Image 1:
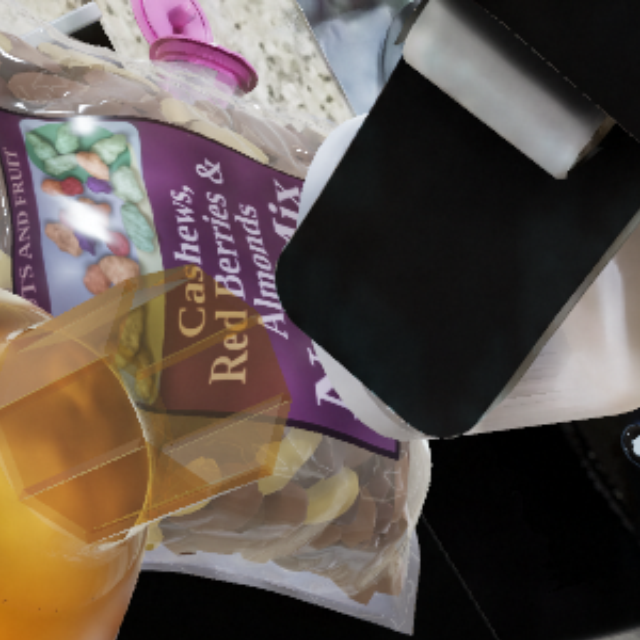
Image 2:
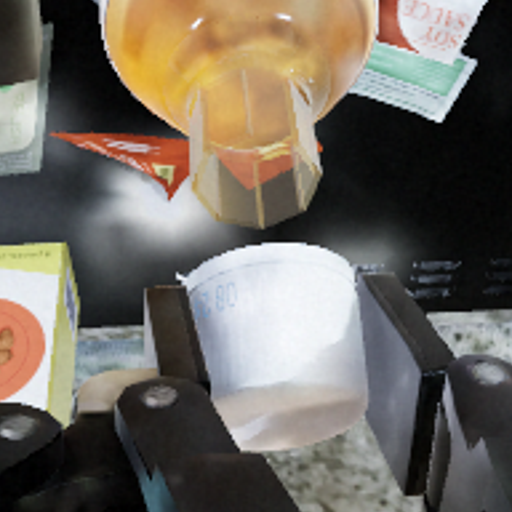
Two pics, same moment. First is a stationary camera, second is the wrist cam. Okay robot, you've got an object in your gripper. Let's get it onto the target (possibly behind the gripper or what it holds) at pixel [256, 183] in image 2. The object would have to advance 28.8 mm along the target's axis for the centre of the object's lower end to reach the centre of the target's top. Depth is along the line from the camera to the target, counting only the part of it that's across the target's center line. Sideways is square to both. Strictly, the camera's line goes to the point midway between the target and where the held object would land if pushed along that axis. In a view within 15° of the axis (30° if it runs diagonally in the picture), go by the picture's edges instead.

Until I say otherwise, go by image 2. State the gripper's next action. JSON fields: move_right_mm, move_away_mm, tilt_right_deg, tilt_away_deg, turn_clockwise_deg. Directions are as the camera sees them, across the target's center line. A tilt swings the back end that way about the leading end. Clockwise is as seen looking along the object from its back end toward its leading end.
{"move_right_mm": 0.2, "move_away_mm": 0.9, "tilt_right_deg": 0, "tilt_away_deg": -12, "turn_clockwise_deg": 0}
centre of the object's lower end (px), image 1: (394, 279)
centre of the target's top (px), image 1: (202, 378)
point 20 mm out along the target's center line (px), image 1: (336, 316)
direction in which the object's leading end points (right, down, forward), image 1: [-0.78, 0.06, 0.62]
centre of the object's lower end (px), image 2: (267, 290)
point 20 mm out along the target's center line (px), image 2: (264, 257)
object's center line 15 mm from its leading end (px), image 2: (275, 369)
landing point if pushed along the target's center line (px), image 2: (254, 179)
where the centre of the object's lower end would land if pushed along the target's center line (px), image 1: (196, 372)
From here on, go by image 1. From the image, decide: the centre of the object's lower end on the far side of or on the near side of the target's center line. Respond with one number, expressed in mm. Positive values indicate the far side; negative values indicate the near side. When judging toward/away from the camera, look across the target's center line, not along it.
-0.5
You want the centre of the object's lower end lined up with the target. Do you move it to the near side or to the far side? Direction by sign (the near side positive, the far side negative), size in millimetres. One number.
-0.5
